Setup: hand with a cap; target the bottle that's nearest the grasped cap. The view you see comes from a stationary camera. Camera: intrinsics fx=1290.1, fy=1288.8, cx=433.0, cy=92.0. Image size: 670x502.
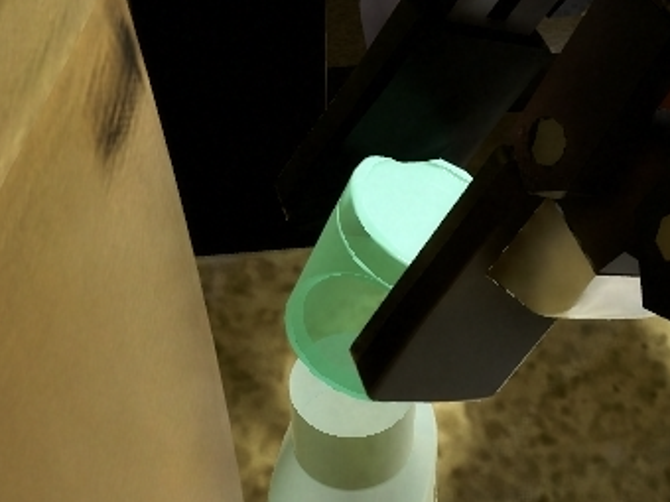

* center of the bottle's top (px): (353, 382)
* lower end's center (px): (360, 335)
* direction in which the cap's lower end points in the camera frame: [-0.39, 0.73, 0.56]
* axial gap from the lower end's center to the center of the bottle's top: 5 mm
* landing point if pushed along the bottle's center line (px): (360, 357)
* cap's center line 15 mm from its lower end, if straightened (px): (361, 263)
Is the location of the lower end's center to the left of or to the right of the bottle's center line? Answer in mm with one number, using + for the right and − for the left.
1
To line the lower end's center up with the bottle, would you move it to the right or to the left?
left
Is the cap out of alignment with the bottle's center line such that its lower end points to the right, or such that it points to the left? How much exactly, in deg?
21° left
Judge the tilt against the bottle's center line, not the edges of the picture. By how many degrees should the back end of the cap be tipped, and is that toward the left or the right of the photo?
21°, toward the left.
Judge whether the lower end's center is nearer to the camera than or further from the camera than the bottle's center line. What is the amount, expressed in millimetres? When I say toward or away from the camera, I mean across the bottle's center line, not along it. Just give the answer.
4 mm further
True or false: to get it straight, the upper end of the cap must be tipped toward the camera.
True
